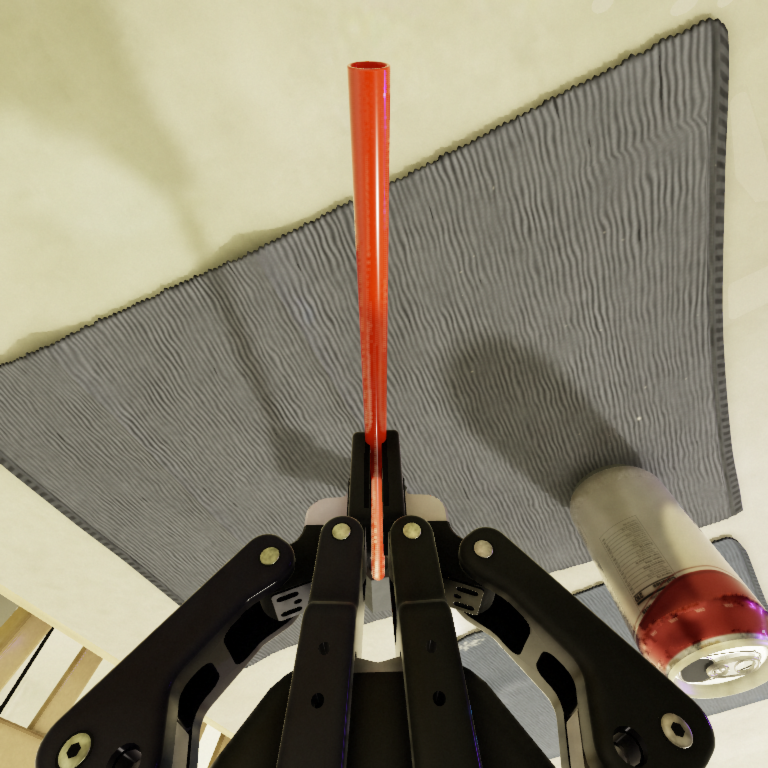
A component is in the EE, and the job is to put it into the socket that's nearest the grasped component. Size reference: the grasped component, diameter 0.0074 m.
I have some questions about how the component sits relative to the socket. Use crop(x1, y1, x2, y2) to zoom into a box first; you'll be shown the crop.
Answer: crop(340, 520, 450, 630)
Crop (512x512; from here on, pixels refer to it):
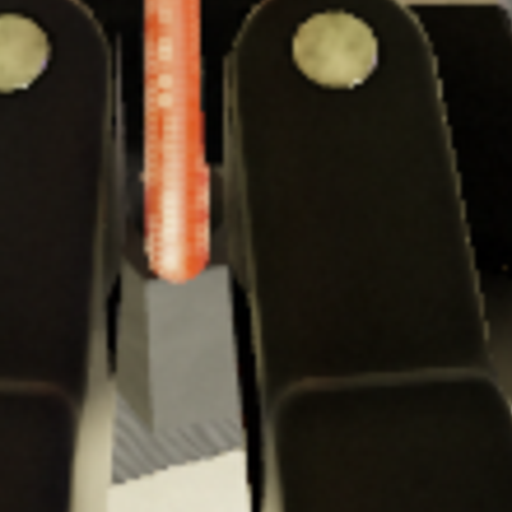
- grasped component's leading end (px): (178, 249)
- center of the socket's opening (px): (177, 200)
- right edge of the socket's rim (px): (229, 197)
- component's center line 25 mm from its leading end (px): (176, 164)
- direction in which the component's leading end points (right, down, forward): [0.00, 0.70, 0.72]
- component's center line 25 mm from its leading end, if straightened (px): (173, 112)
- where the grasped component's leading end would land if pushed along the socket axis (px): (178, 267)
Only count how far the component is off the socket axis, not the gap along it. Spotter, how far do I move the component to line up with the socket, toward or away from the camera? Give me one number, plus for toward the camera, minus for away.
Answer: -9.2 mm
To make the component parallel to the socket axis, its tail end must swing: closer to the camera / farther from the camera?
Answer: farther
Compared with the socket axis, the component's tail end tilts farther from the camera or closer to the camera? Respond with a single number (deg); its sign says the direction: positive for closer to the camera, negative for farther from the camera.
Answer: 15
